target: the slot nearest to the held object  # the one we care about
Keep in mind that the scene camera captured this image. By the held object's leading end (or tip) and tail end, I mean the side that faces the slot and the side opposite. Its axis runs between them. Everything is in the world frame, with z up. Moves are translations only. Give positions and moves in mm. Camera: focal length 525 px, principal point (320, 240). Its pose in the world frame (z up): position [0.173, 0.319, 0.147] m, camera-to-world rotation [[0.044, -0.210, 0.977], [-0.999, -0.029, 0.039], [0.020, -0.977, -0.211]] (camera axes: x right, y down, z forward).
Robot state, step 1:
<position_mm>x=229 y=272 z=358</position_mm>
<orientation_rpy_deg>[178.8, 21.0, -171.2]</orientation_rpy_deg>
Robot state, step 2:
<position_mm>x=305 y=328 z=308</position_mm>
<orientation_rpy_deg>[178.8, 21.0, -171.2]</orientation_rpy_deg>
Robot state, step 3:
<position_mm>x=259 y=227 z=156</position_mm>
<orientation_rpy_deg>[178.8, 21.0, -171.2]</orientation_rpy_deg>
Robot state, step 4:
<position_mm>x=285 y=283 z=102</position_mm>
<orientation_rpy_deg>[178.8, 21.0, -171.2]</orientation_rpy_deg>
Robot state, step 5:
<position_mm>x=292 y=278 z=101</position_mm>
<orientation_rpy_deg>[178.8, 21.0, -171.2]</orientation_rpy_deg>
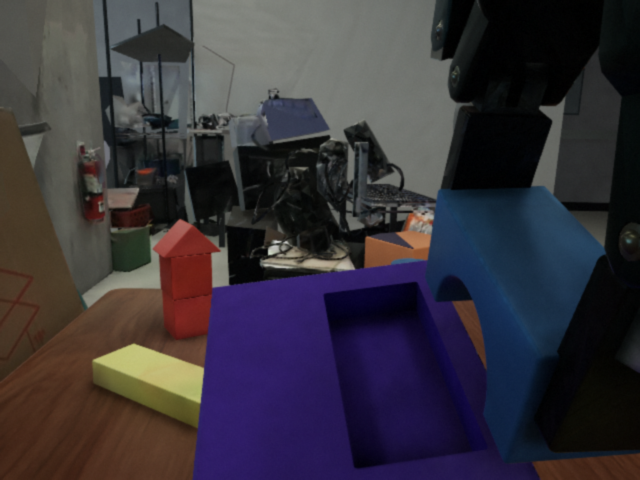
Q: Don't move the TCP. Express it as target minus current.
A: x=0 y=0 z=0
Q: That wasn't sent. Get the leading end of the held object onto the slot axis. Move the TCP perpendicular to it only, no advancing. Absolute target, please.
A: x=300 y=307 z=101
